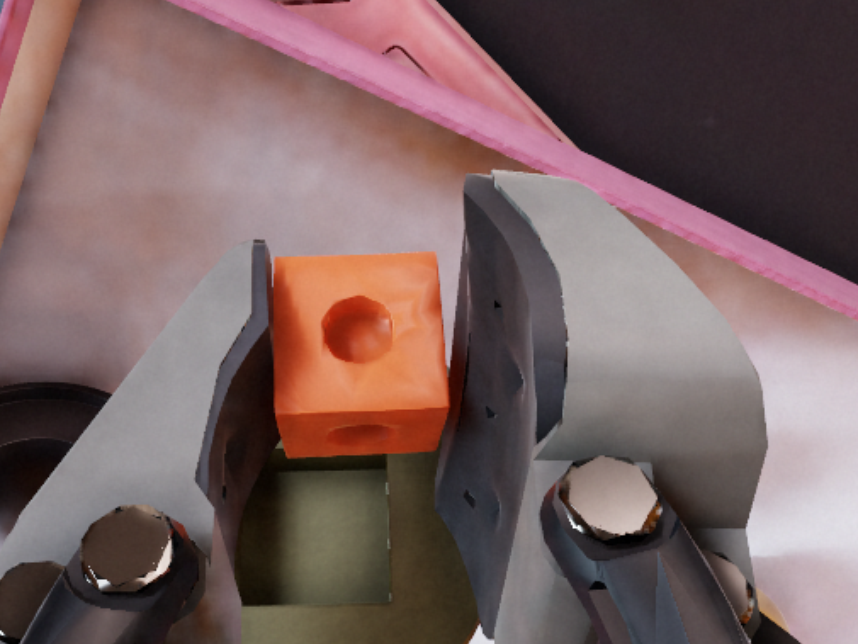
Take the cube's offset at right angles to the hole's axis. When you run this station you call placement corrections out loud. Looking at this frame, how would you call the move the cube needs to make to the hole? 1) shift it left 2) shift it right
1

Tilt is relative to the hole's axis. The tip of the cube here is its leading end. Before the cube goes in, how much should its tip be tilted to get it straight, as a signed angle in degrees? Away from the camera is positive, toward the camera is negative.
-5°

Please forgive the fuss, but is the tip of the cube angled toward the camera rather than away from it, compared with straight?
No

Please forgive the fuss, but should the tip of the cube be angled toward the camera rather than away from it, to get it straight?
Yes

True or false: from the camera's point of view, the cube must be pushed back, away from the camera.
False

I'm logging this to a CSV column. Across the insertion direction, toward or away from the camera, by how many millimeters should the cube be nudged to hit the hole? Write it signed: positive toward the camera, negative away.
12.0

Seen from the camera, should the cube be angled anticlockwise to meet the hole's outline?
No

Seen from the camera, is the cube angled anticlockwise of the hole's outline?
Yes
